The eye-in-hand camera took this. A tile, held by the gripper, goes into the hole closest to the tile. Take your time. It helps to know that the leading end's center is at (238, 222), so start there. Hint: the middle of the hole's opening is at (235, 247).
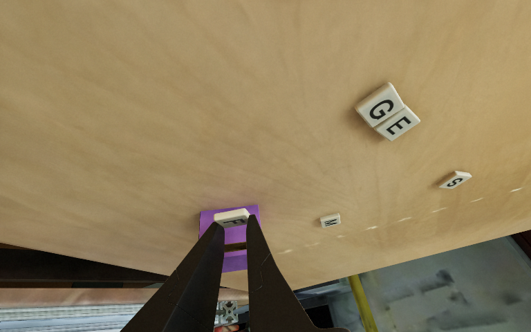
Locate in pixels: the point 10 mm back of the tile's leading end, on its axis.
(233, 218)
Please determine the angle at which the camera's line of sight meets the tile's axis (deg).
22
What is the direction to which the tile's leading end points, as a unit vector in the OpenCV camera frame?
[0.18, 0.47, 0.86]
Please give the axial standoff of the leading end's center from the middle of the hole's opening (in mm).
26.9
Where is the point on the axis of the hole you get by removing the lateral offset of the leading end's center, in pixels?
(230, 231)
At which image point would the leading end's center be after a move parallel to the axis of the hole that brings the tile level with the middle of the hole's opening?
(242, 239)
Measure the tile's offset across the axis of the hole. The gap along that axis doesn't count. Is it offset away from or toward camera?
Away
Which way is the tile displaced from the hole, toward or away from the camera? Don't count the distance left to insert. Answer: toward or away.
away
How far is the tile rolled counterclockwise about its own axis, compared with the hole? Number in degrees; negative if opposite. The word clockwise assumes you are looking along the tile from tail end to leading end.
-1
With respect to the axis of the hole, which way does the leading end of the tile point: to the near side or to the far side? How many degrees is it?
7° to the far side
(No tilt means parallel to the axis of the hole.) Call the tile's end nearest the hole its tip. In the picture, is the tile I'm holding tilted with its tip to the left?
No
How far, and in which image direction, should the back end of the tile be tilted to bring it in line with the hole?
13° to the right
